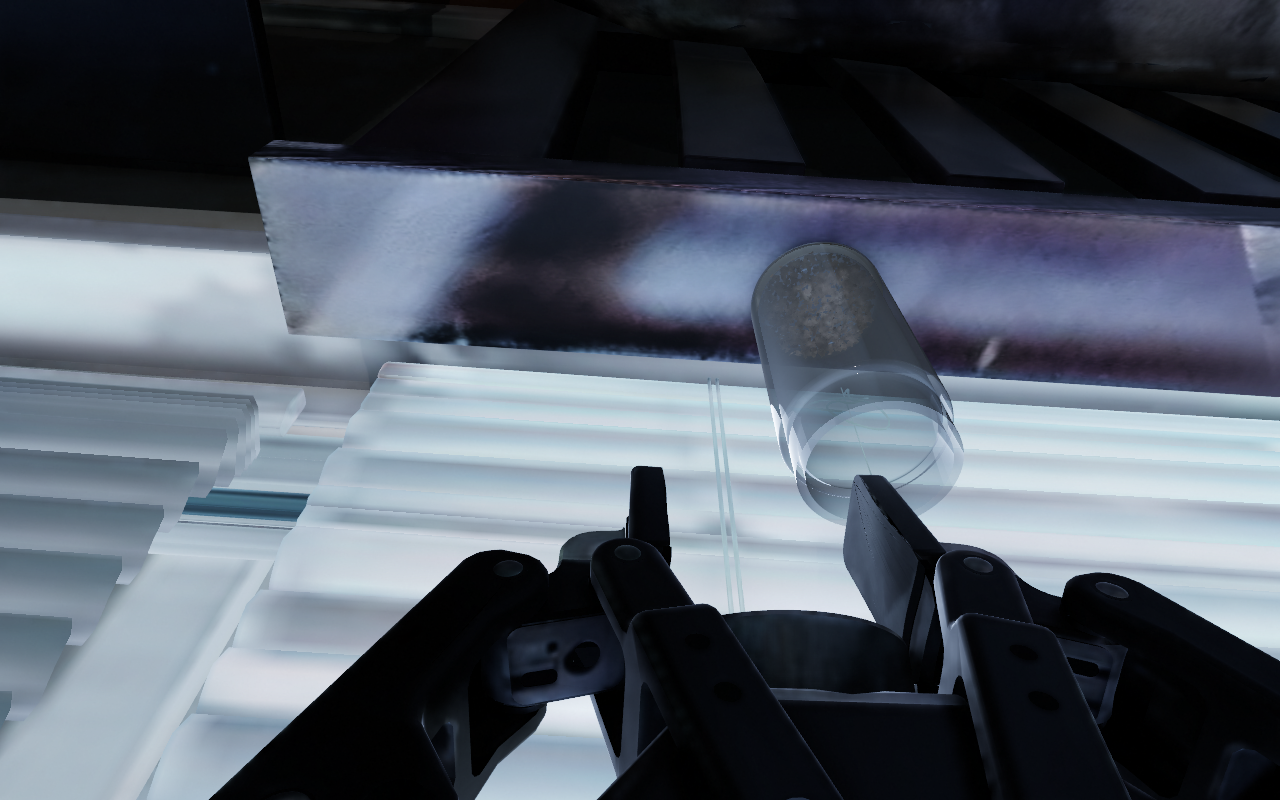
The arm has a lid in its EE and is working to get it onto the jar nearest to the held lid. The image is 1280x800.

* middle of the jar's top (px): (879, 468)
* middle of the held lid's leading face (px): (777, 653)
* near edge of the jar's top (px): (865, 403)
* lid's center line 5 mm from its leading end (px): (779, 682)
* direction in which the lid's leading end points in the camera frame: [0.04, -0.81, 0.59]
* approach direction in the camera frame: [0.02, -0.56, 0.83]
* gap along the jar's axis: 50.3 mm
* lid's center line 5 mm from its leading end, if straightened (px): (781, 677)
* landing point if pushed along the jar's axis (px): (750, 473)

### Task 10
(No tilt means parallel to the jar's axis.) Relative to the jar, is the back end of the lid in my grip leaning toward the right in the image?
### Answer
No

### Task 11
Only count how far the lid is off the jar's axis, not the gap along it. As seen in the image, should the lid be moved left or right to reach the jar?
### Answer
Right

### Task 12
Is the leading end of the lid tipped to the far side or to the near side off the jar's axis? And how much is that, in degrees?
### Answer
19° to the near side
